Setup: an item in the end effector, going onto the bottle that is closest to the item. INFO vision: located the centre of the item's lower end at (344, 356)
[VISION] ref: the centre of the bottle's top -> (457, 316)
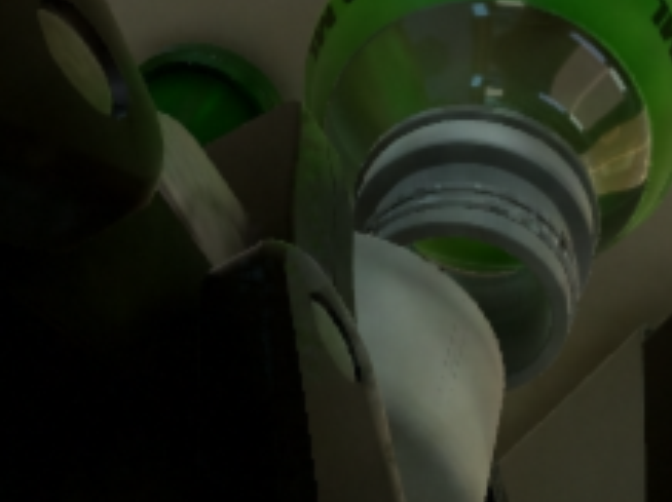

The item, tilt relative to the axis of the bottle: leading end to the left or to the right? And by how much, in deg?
0°
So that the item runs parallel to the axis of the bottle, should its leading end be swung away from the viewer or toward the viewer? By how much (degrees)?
0°
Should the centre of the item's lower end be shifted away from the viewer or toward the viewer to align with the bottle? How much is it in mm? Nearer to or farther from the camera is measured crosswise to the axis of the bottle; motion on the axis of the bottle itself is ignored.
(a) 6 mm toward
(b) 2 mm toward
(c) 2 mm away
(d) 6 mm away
d
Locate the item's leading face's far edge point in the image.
(322, 456)
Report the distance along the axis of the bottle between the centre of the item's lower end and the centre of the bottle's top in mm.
18 mm
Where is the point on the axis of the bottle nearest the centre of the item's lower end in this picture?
(432, 430)
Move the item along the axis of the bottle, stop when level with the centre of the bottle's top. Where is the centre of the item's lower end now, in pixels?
(382, 247)
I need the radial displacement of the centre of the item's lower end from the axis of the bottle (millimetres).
12
